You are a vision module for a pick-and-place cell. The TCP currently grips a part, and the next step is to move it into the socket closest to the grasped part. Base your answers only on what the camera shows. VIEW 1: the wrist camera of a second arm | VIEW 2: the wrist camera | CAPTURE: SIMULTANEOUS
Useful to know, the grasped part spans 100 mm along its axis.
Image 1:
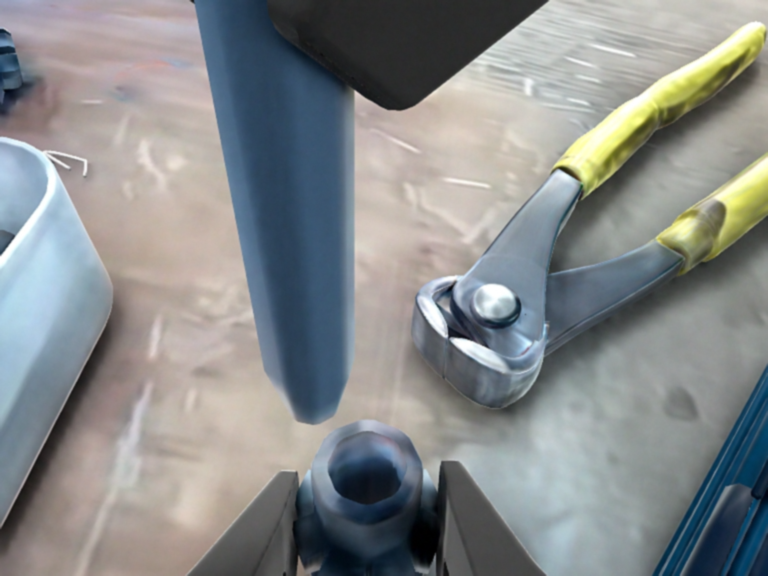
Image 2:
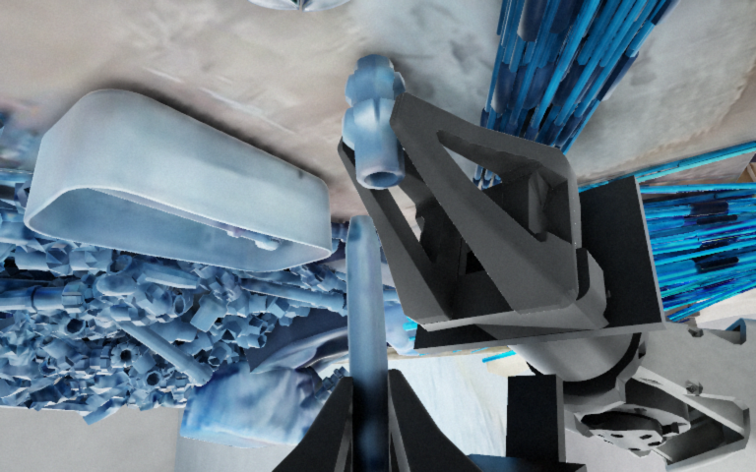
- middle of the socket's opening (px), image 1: (367, 466)
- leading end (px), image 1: (312, 400)
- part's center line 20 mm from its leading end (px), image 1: (303, 298)
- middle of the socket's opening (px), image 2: (381, 179)
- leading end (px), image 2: (360, 219)
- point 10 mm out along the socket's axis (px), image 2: (383, 209)
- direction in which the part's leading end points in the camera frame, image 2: [-0.06, -0.94, 0.32]
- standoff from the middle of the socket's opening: 11.7 mm
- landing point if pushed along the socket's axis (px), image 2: (358, 184)
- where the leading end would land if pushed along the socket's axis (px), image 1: (317, 444)
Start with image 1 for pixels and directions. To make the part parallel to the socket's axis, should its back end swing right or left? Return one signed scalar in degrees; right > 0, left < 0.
0
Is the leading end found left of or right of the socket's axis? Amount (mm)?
6.5 mm left
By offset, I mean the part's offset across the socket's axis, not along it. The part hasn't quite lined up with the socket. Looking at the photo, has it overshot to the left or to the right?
It has overshot to the left.
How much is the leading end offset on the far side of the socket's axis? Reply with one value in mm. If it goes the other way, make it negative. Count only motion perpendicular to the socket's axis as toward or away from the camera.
+3.7
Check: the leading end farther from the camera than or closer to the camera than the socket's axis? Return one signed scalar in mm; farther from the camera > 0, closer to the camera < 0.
+3.7
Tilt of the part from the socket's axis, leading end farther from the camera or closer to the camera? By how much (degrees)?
1° closer
